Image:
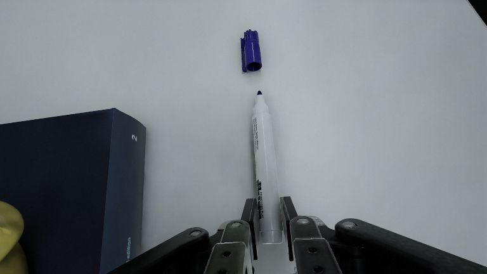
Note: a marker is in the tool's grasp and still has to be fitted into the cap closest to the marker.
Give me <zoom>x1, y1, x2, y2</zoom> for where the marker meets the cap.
<zoom>210, 40, 310, 140</zoom>
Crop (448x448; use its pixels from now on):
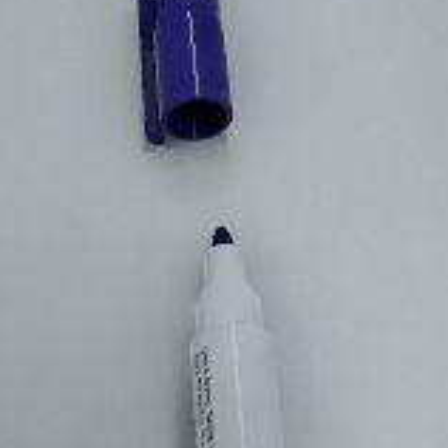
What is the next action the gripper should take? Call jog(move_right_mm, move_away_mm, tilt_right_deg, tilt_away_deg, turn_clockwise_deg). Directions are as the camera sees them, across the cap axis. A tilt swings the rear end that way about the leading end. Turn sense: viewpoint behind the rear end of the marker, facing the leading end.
jog(-2.7, 3.3, 1, 12, 0)
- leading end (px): (221, 227)
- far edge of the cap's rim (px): (198, 138)
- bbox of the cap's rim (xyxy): [166, 100, 227, 138]
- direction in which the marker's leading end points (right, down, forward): [-0.03, -0.87, 0.49]
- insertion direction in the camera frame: [-0.07, -0.95, 0.30]
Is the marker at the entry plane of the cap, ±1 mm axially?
no
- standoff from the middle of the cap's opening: 28.0 mm
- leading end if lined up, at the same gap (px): (208, 237)
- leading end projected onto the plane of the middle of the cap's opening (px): (208, 108)
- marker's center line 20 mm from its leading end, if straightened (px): (230, 318)
